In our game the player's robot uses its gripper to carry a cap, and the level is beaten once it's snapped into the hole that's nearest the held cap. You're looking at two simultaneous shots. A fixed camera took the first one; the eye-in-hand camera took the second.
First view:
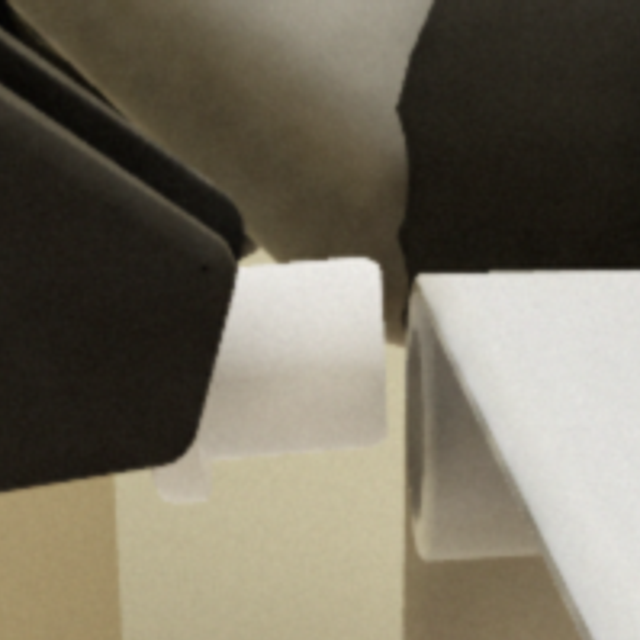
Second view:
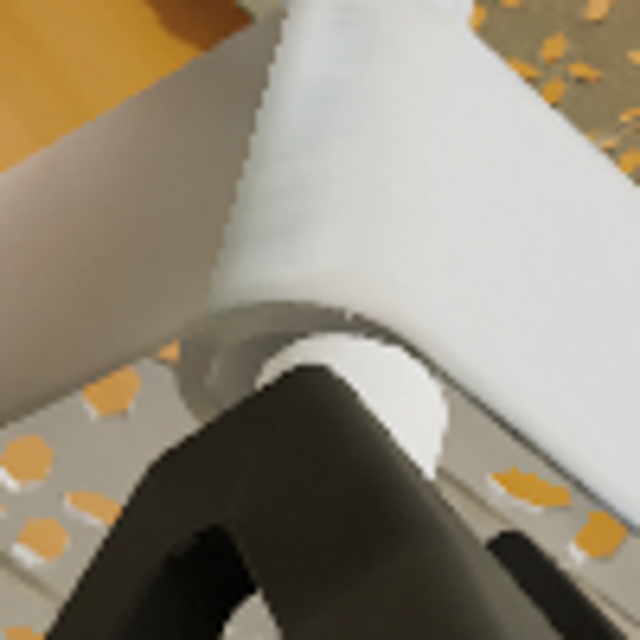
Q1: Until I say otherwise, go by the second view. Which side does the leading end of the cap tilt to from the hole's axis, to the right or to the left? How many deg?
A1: 3 deg right
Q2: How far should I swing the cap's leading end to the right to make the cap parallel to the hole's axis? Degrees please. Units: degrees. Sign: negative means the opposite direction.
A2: -3
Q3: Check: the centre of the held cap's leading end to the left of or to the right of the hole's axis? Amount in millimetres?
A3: 3.3 mm right
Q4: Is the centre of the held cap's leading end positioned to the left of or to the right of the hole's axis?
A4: right
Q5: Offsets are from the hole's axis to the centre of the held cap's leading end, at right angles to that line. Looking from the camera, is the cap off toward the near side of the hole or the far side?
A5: Near side
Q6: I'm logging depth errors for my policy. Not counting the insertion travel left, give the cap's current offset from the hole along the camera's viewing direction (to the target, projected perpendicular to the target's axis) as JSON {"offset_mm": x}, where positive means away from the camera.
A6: {"offset_mm": -4.2}
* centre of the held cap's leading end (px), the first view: [383, 351]
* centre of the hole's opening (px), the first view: [417, 426]
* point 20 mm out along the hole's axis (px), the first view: [127, 441]
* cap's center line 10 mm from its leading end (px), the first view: [237, 363]
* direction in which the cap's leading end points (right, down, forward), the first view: [0.98, -0.05, -0.21]
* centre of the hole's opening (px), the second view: [304, 395]
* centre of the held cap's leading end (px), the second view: [354, 392]
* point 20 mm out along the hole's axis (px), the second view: [254, 627]
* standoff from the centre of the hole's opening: 2.2 mm
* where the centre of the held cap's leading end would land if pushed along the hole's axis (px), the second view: [359, 367]
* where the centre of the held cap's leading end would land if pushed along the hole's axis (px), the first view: [416, 349]
